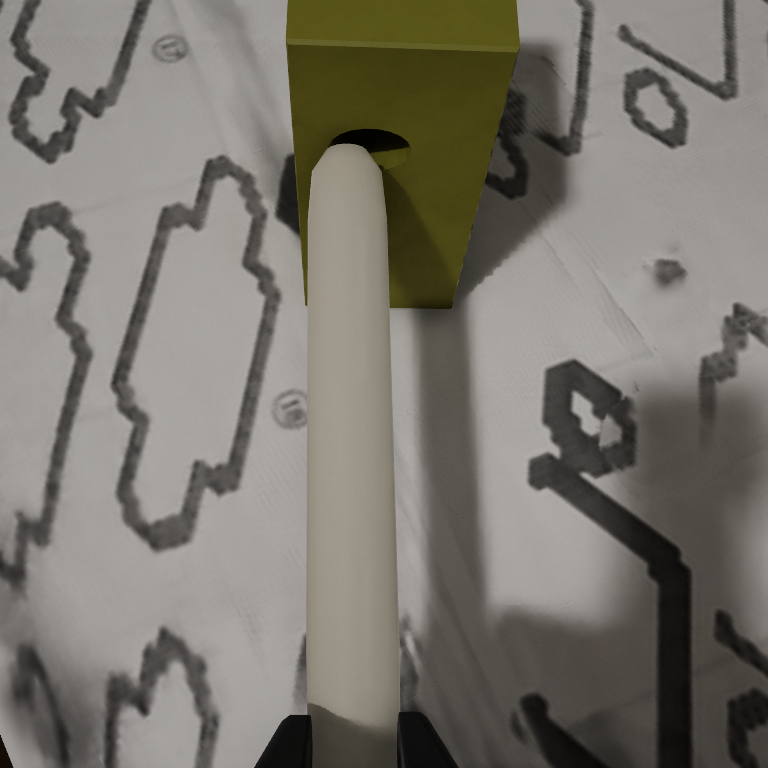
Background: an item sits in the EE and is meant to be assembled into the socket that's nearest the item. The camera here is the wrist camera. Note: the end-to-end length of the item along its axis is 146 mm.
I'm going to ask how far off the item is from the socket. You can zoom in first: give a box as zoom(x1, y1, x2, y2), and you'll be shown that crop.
zoom(150, 60, 550, 460)
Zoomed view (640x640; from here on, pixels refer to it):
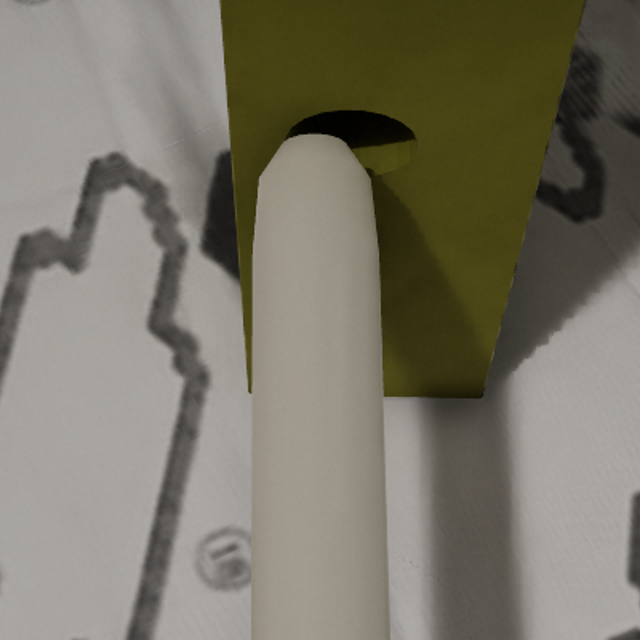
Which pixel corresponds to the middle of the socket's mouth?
(351, 144)
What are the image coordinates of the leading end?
(314, 149)
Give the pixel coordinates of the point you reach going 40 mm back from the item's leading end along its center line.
(319, 515)
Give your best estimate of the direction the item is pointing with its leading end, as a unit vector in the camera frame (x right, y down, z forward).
[-0.03, -0.92, 0.38]
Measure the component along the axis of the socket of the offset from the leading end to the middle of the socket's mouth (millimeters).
2.0 mm
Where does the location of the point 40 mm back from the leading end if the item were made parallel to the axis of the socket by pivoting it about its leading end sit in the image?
(307, 515)
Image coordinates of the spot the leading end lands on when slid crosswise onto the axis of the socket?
(351, 160)
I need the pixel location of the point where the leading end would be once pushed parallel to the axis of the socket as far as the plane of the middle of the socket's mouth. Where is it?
(314, 133)
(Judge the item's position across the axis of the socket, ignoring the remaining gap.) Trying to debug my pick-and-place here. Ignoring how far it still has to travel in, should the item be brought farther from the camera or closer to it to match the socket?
Farther
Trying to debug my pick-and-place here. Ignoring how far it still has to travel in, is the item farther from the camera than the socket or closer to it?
Closer
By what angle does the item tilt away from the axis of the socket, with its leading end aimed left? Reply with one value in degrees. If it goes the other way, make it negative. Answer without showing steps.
+1.5
